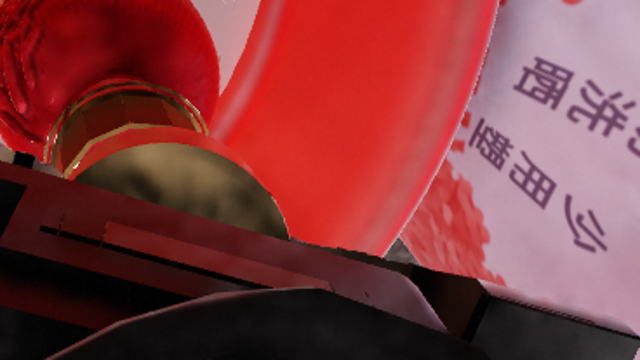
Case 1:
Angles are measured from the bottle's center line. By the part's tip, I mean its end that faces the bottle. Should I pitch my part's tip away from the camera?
No.
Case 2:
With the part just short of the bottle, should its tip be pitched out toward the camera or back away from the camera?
Out toward the camera
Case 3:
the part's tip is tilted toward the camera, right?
no
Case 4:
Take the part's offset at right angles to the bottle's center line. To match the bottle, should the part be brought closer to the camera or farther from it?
Farther
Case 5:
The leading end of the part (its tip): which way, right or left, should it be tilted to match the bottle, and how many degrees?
Left, 4.5°
